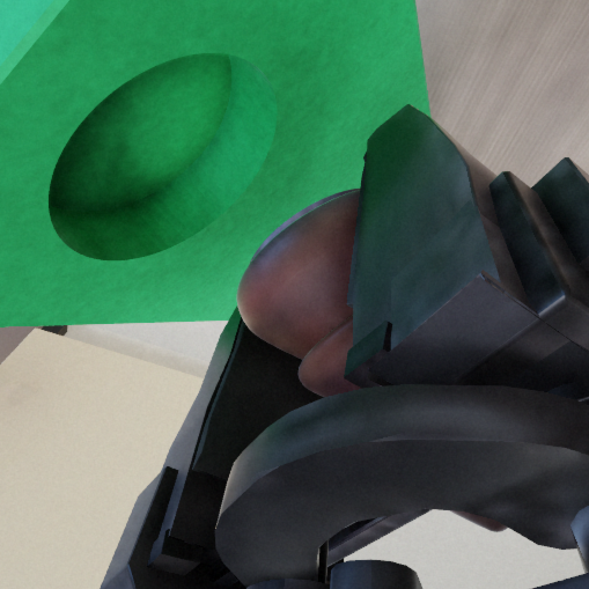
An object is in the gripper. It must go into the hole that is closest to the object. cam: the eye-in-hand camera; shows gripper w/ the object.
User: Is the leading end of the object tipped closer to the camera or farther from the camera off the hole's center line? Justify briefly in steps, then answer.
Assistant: If it were straight, the object would be seen about 72° from end-on
It's seen about 67° from end-on
Its back end leans 72 - 67 = 5° closer to the camera, so its leading end points farther from the camera
Final answer: farther
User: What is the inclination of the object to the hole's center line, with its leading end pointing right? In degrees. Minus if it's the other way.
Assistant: 10
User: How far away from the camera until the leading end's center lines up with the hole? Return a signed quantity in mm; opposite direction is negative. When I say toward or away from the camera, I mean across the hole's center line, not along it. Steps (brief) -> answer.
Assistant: Leading end at x=317, y=242, hole at x=180, y=169
Gap along the axis ≈ 17.2 mm
Pushed straight in, it lands at x=253, y=177
Its miss has a component of 54.9 px farther from the camera
Scale that way ≈ 3.38 px/mm
Offset = 54.9 / 3.38 = 16.2 mm
Final answer: -16.2
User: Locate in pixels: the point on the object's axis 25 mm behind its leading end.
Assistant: x=399, y=366
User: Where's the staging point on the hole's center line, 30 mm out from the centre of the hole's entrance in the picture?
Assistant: x=318, y=317
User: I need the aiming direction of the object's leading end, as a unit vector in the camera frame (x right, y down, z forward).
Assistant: [-0.53, -0.79, 0.30]
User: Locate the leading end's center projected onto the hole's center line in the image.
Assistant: x=256, y=251
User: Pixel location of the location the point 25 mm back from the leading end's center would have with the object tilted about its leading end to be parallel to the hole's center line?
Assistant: x=421, y=348
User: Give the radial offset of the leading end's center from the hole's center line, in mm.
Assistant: 18.0
